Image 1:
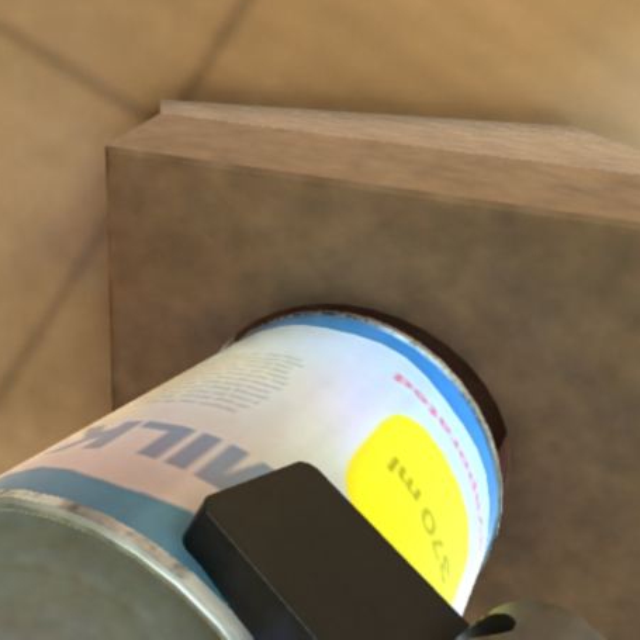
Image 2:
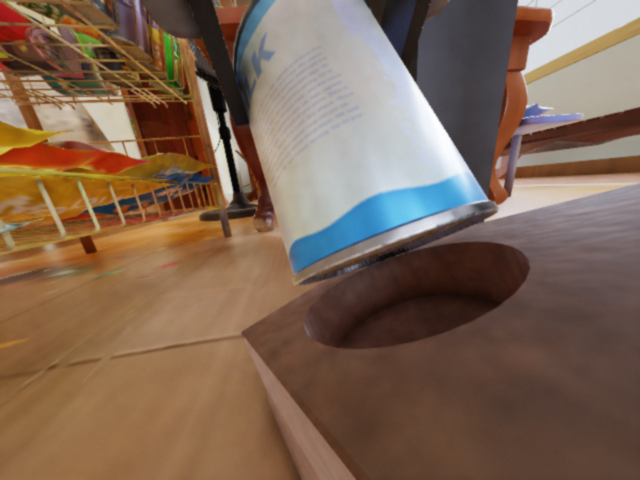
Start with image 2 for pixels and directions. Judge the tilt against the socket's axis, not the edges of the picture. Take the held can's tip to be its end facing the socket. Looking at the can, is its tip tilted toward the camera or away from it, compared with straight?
toward

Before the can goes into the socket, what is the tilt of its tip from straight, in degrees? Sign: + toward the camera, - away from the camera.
+15°

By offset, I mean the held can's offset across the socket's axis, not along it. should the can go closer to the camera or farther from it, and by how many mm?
closer to the camera, 1 mm

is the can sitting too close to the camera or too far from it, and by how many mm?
too far from the camera, 1 mm

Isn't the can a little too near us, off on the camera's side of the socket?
No

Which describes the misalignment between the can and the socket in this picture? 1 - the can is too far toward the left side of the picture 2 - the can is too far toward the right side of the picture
2

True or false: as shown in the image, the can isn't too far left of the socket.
True
